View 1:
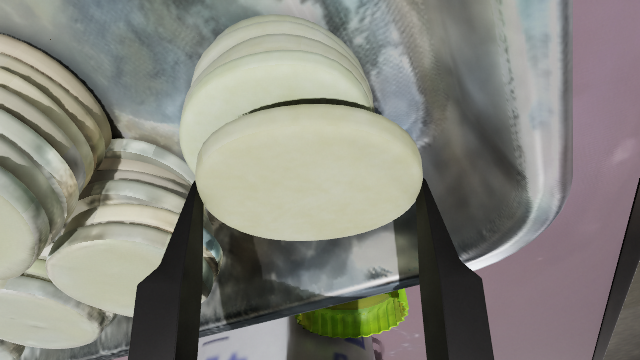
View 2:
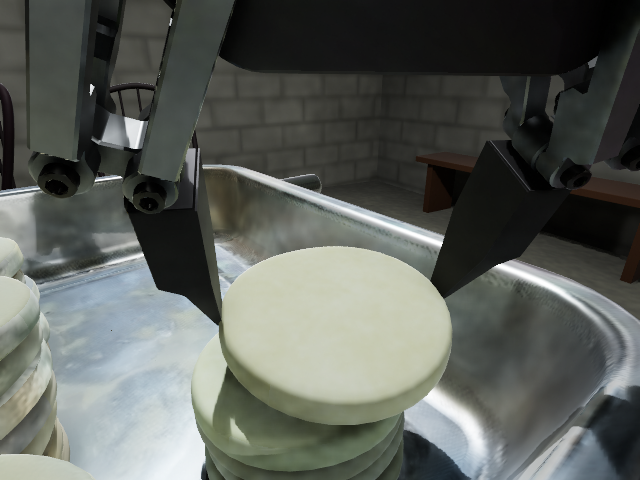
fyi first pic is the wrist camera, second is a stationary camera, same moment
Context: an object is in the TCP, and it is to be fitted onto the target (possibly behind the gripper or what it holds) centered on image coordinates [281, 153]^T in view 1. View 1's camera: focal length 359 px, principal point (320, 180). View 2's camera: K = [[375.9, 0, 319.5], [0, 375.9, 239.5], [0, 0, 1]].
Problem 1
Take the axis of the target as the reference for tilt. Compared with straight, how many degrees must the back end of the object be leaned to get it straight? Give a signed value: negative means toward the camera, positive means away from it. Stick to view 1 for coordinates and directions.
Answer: -10.1°
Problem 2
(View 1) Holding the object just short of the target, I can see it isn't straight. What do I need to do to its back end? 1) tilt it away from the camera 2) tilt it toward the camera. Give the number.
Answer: 2
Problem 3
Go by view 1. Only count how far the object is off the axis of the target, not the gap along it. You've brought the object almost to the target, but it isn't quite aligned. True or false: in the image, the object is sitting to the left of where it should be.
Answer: False
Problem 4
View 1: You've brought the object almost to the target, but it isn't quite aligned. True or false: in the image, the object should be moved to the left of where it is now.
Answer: True
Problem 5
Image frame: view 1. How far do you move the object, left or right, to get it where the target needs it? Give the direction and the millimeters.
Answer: 10.9 mm left
